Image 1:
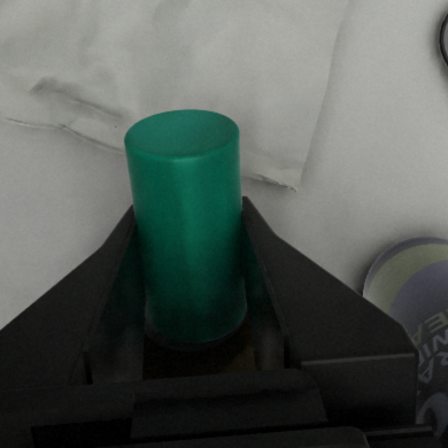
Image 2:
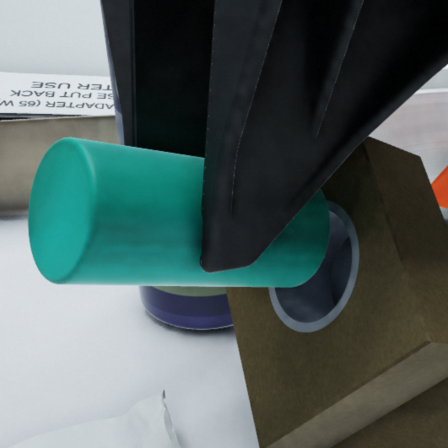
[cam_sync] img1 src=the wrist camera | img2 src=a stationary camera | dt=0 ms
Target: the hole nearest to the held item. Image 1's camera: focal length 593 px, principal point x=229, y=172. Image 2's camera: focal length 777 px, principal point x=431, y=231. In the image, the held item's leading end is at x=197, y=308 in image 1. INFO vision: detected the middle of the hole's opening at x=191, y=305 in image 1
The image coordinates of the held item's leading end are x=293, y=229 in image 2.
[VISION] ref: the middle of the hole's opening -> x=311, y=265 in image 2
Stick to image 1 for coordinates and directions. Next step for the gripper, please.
Tilt the held item's tail end 6.8 degrees toward the viewer, pivoting on its leading end. Move the held item 1.8 mm to the left and 7.9 mm away from the viewer. Then guide it straight in.
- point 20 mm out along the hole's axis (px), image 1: x=188, y=261
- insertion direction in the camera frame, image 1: [0.02, 0.81, 0.59]
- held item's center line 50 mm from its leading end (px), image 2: x=105, y=214
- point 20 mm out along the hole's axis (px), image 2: x=249, y=252
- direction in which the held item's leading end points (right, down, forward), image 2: [0.65, 0.06, 0.76]
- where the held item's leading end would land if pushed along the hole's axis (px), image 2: x=314, y=234
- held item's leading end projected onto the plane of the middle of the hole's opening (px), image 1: x=199, y=324

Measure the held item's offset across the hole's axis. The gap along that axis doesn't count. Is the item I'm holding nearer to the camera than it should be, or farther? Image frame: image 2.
It's farther than it should be.

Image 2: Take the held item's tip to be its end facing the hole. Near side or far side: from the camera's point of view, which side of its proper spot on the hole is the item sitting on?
Far side
